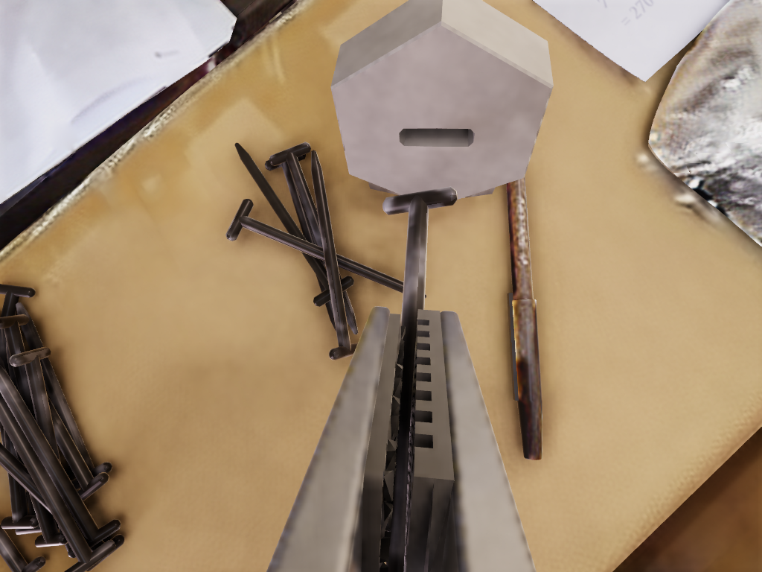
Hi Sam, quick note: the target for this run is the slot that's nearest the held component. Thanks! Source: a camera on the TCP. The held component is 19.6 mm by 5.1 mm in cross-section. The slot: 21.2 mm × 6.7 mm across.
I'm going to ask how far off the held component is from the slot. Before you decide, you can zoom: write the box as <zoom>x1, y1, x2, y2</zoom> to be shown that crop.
<zoom>250, 90, 690, 530</zoom>
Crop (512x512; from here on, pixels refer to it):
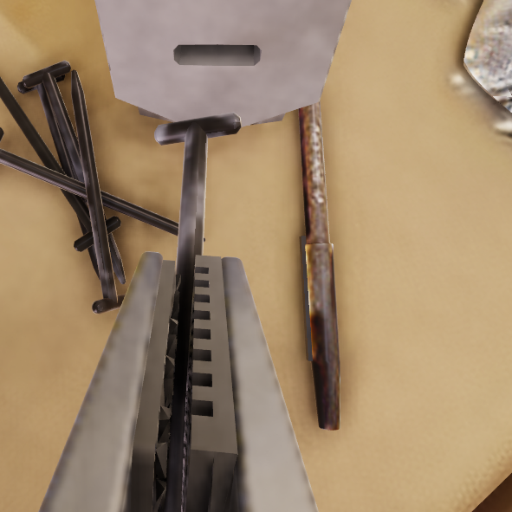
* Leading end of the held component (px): (197, 121)
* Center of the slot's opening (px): (216, 55)
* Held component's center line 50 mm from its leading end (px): (184, 340)
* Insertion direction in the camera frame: [0.10, -0.88, 0.46]
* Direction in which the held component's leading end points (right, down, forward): [0.09, -0.88, 0.46]
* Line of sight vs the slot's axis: 43°
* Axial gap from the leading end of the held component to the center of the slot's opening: 20.8 mm
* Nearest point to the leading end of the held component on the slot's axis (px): (213, 121)
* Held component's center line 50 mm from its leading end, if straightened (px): (180, 339)
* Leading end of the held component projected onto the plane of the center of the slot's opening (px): (202, 54)

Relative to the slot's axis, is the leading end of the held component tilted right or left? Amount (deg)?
Left, 1°

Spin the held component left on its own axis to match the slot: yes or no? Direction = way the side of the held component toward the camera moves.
No

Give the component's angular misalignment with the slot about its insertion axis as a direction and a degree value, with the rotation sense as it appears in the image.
anticlockwise 16 deg

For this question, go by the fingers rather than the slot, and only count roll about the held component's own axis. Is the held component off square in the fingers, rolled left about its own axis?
Yes

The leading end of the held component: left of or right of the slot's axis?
Left
